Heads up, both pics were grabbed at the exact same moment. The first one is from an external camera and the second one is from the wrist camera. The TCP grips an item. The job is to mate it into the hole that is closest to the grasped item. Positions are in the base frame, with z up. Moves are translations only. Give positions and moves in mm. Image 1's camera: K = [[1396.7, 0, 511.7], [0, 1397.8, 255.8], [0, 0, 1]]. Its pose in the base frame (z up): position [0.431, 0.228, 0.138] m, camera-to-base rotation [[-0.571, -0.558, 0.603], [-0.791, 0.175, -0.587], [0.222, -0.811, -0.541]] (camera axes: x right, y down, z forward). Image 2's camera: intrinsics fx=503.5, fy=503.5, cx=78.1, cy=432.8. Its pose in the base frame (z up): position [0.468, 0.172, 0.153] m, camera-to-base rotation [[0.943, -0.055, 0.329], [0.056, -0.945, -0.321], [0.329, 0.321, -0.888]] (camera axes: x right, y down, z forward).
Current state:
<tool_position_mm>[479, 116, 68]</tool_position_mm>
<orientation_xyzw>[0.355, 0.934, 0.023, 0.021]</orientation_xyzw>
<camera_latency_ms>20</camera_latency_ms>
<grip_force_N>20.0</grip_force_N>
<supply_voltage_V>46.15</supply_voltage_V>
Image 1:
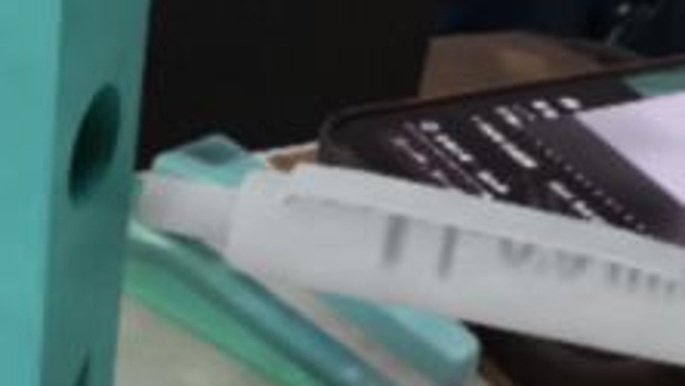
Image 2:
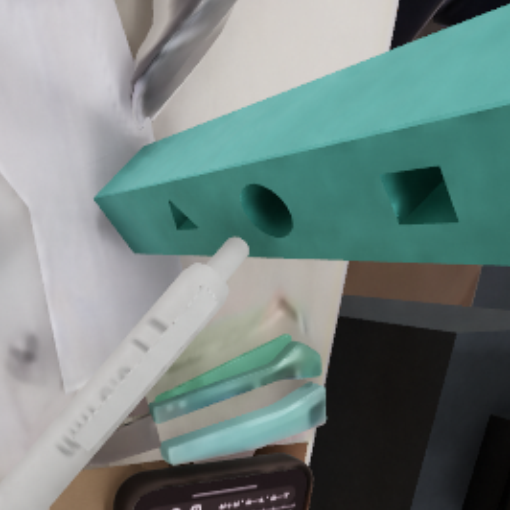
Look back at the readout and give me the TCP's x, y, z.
[479, 116, 68]
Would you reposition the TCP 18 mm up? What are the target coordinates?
[479, 116, 86]
